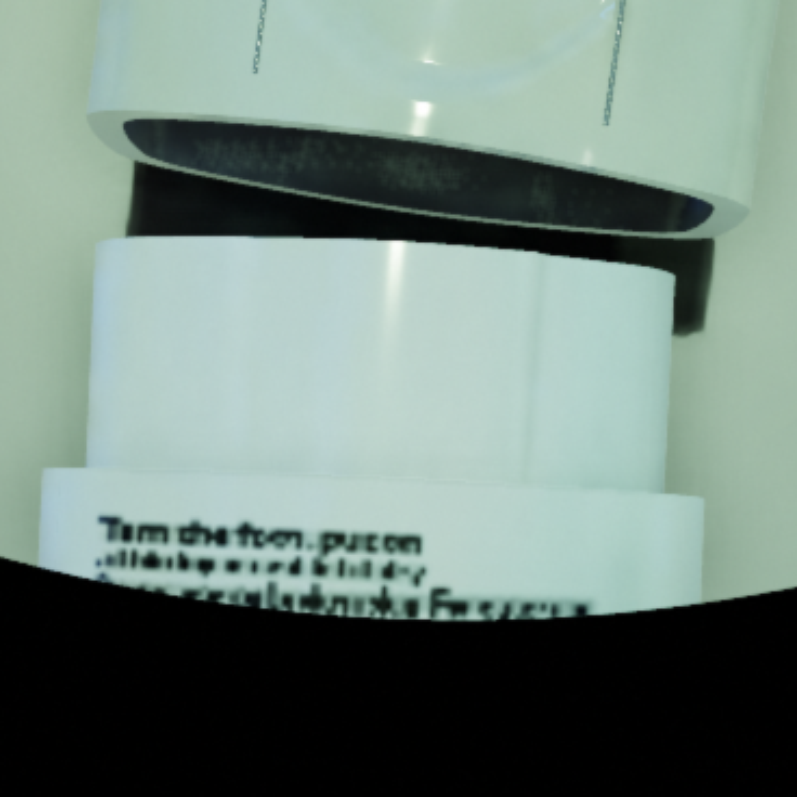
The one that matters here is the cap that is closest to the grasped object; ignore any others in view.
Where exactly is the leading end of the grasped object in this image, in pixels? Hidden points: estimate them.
[388, 271]

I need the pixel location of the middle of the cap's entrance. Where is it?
[423, 179]

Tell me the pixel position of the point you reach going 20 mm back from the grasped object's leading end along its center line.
[376, 554]

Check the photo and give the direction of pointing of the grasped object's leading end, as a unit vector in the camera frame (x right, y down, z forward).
[0.04, -1.00, 0.02]

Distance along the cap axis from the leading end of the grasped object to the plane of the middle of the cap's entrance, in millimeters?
6.5 mm

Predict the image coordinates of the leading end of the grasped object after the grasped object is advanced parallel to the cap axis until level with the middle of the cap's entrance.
[400, 180]

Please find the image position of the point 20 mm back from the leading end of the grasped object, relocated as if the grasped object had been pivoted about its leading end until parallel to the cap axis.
[353, 552]

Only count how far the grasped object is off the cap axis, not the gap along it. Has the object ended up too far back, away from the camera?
Yes

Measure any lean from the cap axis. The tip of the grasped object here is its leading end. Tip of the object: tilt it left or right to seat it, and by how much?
Right by 5°

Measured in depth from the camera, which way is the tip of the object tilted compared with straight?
Away from the camera

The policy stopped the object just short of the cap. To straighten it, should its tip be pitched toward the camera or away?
Its tip should be pitched toward the camera.

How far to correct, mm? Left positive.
-1.6 mm

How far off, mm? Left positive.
1.6 mm
